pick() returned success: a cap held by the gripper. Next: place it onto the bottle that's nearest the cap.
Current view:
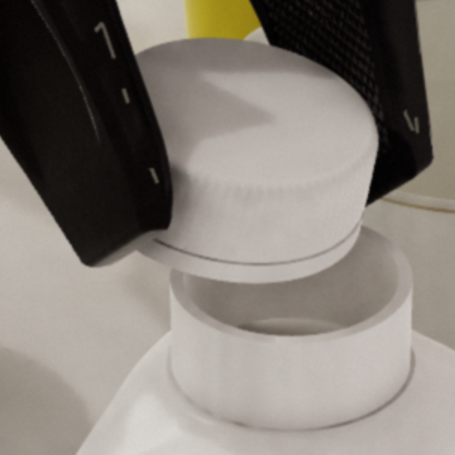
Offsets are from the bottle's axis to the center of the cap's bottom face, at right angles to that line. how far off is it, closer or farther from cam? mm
farther, 7.6 mm
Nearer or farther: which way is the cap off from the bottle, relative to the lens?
Farther
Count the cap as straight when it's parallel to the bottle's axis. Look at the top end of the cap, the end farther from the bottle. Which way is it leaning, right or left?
Right
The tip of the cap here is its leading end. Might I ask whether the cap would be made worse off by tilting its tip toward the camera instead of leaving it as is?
No
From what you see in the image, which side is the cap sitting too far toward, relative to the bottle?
The left
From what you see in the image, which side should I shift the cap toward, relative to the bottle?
The right
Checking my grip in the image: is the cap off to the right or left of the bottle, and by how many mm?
Left, 10.0 mm
